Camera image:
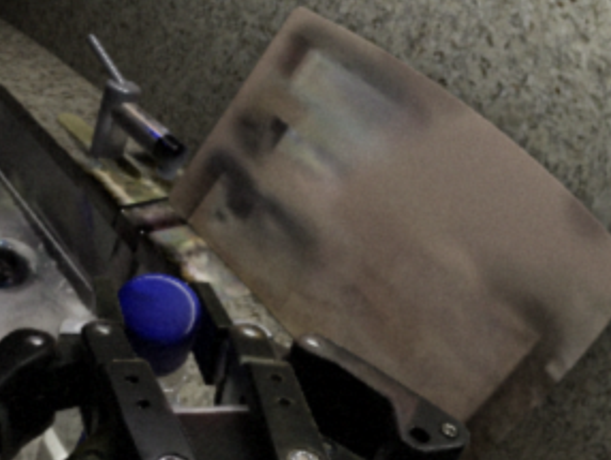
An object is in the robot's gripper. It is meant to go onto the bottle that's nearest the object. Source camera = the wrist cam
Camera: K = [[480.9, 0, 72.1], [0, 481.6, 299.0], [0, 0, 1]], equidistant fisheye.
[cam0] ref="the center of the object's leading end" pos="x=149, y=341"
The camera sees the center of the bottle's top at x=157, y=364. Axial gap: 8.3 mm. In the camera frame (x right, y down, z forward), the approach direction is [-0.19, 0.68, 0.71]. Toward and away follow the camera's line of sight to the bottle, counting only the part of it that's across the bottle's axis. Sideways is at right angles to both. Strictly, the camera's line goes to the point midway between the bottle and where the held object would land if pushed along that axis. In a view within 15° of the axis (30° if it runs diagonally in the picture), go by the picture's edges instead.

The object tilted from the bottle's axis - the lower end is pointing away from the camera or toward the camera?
away

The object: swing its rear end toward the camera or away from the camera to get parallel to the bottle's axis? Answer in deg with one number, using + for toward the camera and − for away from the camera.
-12
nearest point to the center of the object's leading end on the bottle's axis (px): x=164, y=351
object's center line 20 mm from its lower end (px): x=157, y=310
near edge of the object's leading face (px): x=132, y=374
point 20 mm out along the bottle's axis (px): x=175, y=330
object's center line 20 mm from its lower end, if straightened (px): x=167, y=304
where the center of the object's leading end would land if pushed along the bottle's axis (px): x=143, y=354

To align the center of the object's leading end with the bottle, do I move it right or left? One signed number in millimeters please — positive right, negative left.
6.6

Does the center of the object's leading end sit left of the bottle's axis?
yes
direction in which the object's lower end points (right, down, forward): [0.00, 0.59, 0.81]
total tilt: 13 degrees
